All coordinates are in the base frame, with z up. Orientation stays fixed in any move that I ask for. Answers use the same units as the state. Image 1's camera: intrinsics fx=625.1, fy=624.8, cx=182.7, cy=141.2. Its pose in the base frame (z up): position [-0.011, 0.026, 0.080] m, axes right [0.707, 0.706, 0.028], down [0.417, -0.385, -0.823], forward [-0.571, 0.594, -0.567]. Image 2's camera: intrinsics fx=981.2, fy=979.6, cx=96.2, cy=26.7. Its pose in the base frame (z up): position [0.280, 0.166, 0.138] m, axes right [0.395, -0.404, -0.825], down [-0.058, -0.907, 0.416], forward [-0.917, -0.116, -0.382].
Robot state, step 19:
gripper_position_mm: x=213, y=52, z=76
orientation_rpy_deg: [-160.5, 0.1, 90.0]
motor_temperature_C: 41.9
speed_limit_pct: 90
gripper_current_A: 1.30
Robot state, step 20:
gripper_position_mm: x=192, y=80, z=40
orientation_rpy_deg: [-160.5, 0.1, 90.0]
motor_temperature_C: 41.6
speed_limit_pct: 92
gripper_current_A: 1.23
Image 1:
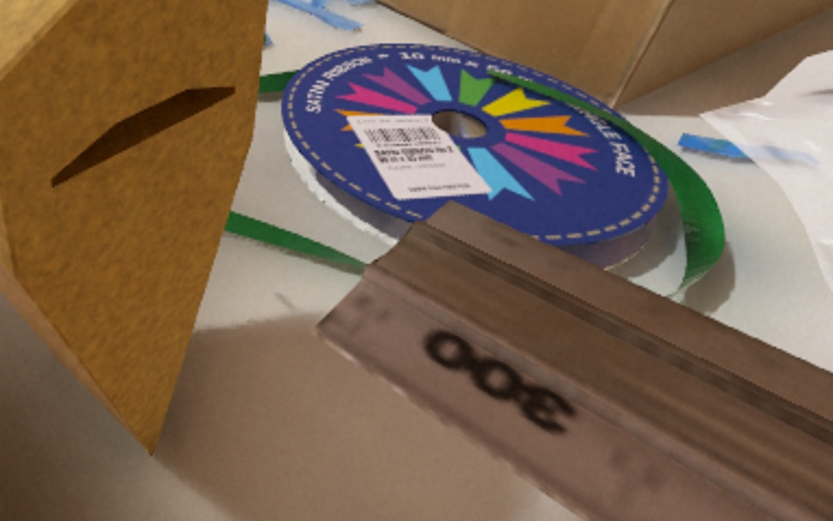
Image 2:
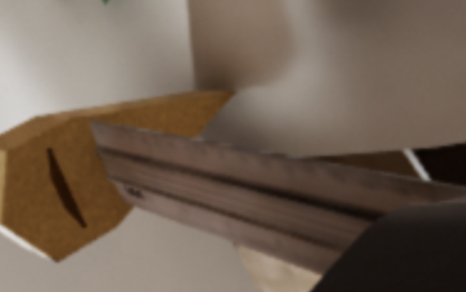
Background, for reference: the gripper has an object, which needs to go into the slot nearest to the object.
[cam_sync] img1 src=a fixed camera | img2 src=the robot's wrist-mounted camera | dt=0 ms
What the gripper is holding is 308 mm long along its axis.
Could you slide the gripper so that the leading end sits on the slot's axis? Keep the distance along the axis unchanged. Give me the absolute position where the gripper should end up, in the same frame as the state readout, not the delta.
x=192, y=70, z=48

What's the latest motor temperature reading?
41.6 C
